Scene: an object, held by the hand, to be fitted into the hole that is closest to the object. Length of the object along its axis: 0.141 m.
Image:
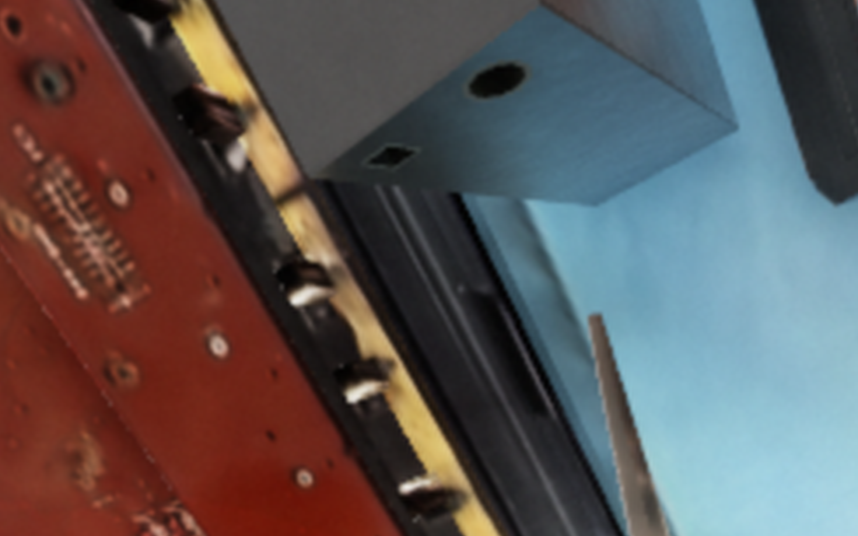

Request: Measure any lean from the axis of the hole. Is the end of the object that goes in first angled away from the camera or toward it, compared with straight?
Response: away
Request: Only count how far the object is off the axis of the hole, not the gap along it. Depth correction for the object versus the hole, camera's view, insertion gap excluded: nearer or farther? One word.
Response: farther
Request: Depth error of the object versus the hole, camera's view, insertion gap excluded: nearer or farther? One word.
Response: nearer
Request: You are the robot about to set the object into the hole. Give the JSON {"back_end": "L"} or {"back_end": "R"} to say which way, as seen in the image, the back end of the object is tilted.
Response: {"back_end": "L"}
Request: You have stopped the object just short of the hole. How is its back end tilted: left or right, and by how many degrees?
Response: Left, 9°
